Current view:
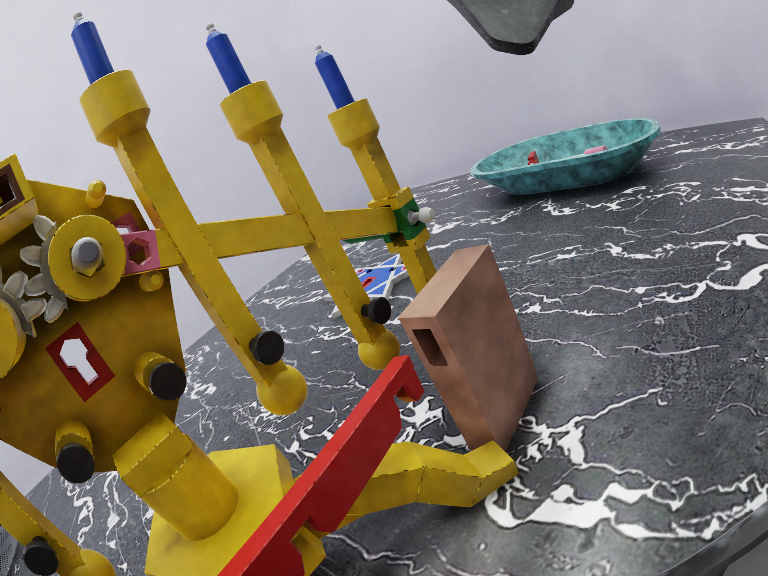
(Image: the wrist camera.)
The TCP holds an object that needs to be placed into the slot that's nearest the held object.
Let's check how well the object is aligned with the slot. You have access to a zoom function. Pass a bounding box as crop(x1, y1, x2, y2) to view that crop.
crop(280, 290, 500, 510)
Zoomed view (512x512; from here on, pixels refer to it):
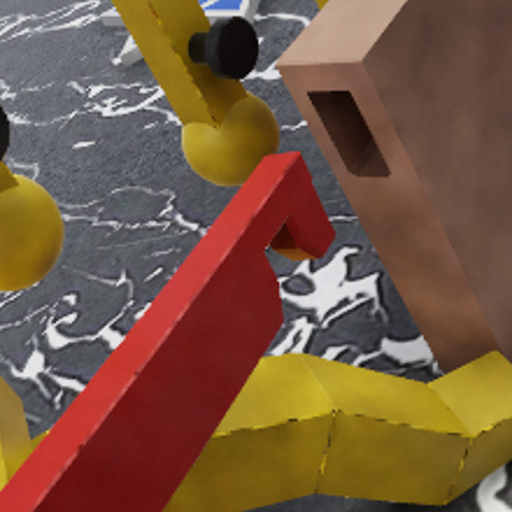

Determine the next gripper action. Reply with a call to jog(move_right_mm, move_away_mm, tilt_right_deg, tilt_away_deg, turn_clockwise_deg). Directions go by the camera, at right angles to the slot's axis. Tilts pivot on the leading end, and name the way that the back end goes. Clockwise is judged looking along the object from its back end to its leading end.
jog(0.3, 3.6, -2, 13, 2)
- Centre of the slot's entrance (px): (350, 135)
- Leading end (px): (303, 196)
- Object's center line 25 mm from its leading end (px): (221, 315)
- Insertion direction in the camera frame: [0.54, -0.56, 0.63]
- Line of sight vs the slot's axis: 54°
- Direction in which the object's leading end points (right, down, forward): [0.44, -0.43, 0.79]
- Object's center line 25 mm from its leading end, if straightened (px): (202, 328)
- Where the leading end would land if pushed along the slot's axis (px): (357, 122)
